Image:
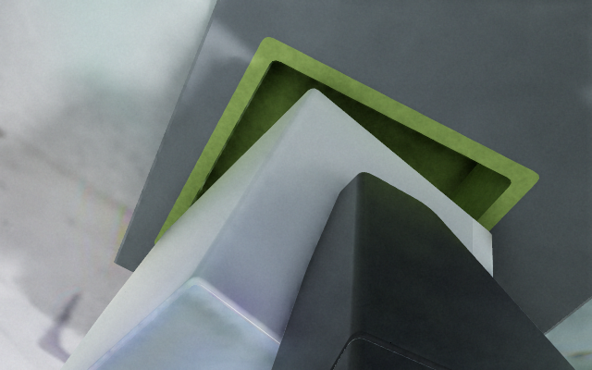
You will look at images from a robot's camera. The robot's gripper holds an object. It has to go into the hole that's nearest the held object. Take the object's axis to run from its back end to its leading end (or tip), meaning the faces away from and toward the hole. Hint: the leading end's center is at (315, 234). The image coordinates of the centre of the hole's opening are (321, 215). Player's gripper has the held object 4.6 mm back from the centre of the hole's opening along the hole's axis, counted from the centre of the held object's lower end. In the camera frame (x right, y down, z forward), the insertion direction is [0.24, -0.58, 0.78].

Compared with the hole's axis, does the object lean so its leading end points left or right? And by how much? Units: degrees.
2° right

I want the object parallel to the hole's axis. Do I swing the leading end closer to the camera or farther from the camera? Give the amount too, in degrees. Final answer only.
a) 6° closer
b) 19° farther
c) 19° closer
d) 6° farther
a

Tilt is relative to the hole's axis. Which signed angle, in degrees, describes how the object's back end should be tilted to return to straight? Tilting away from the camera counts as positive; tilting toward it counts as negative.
+6°

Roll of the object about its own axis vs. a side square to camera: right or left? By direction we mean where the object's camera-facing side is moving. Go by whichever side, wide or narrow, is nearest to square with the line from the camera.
right

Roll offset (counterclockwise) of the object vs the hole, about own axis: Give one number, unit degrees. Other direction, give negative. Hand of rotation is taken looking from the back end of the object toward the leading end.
-12
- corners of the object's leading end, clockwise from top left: (309, 71), (493, 235), (321, 358), (164, 232)
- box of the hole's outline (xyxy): [171, 45, 513, 341]
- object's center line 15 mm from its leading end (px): (290, 296)
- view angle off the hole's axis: 41°
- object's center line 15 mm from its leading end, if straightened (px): (291, 306)
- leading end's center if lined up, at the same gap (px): (315, 233)
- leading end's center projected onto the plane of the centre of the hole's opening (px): (322, 215)
